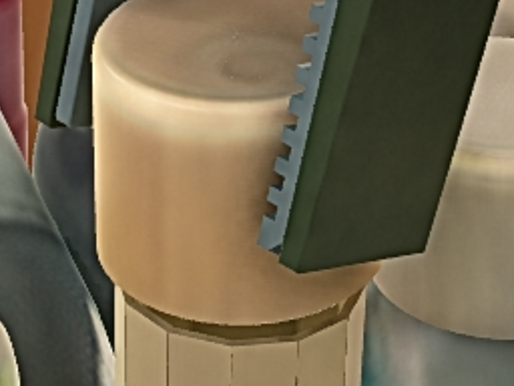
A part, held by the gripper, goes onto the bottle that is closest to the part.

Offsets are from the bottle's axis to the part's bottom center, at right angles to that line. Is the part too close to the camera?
No.
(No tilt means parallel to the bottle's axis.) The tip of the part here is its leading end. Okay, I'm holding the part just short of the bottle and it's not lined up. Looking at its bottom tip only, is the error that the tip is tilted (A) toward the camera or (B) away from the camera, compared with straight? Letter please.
B
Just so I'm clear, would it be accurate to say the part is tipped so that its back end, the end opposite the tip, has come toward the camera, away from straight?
Yes
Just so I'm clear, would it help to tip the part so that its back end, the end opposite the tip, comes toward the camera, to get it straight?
No
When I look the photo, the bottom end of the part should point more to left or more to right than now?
left
